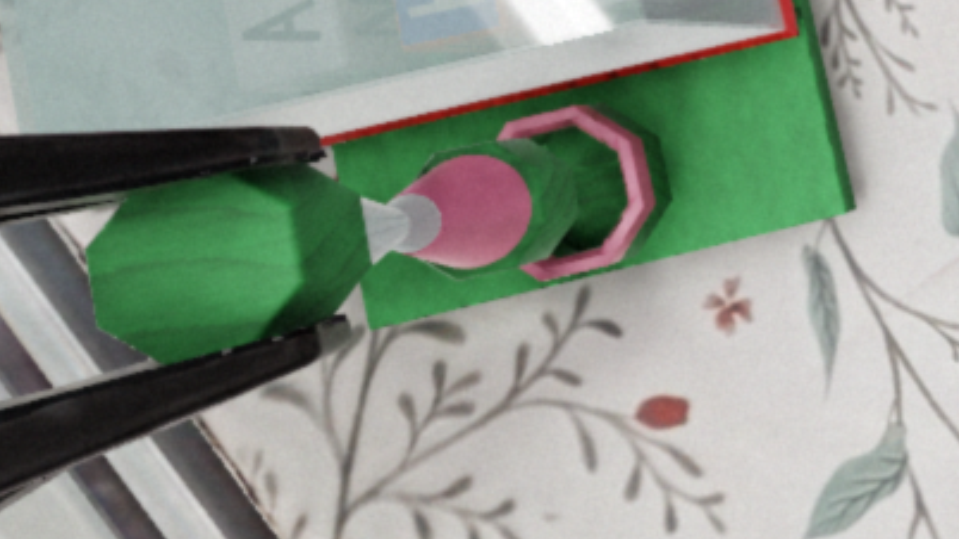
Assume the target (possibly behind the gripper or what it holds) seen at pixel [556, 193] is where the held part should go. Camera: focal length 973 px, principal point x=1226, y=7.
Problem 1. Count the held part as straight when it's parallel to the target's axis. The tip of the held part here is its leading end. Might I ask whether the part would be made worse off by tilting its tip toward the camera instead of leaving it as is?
No
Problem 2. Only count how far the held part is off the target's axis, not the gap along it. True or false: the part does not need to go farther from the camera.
False
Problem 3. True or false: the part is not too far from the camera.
True
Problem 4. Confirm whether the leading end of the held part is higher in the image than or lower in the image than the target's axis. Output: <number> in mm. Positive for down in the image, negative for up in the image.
0.0
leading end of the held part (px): x=512, y=202
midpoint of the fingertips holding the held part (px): x=306, y=240
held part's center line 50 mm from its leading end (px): x=289, y=246
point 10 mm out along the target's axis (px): x=519, y=201
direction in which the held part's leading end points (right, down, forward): [-0.14, 0.08, 0.99]
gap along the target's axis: 15.0 mm
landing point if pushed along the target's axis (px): x=568, y=190
